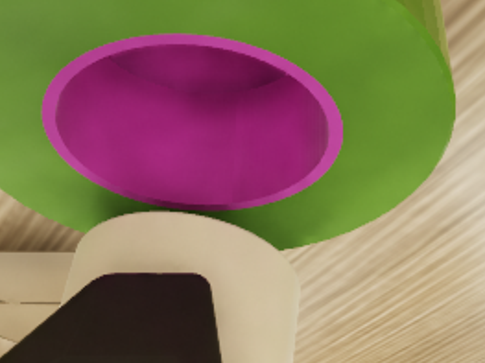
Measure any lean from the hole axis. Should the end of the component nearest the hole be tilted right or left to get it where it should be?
left
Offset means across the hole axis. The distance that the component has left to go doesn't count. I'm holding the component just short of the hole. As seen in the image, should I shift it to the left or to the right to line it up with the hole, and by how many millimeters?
To the left, 1.0 mm
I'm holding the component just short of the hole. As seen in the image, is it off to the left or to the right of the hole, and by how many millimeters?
To the right, 1.0 mm
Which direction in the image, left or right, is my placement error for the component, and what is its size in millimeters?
Right, 1.0 mm
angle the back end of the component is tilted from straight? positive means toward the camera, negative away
+6°
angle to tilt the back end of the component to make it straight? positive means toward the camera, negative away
-6°
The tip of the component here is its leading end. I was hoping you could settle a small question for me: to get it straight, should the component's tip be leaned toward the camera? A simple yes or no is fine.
Yes
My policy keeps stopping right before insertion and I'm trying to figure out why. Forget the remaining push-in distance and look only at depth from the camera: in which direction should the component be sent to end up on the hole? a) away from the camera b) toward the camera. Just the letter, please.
b
